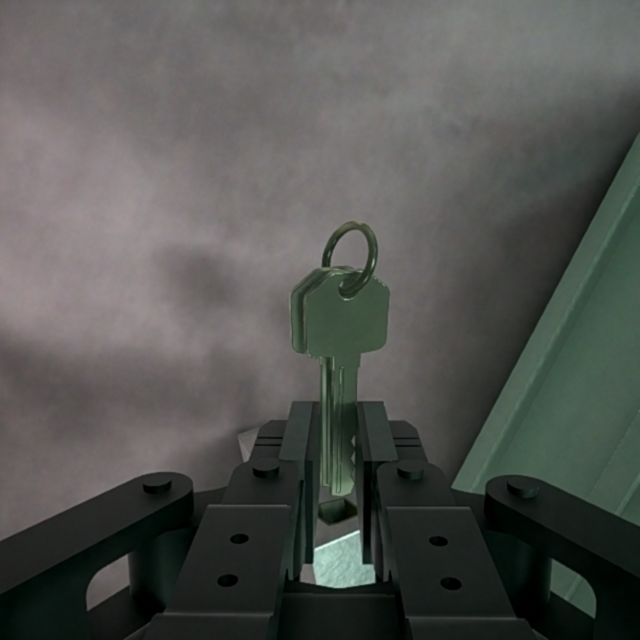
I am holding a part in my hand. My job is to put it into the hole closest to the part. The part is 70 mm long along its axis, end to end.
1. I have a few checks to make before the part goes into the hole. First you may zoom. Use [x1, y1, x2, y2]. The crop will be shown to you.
[230, 370, 410, 550]
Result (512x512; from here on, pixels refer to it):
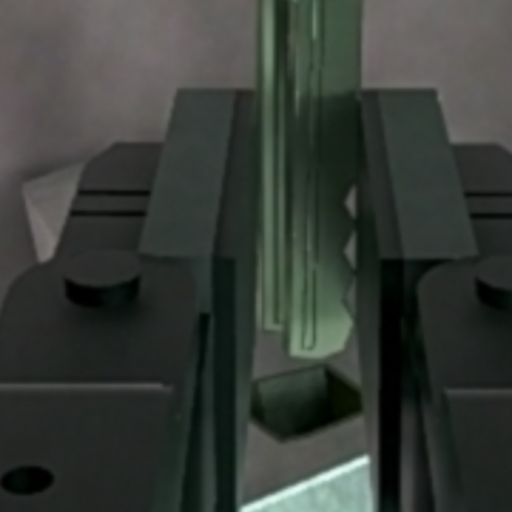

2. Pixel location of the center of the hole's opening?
(300, 400)

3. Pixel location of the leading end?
(301, 342)

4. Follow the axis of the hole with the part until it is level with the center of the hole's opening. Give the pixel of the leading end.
(313, 415)

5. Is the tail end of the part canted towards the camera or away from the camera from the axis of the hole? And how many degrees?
1° towards

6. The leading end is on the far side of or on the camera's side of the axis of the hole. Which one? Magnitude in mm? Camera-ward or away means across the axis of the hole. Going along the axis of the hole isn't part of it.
2.5 mm to the camera's side

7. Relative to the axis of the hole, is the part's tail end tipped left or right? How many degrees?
9° right

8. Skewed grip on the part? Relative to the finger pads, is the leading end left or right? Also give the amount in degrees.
1° left
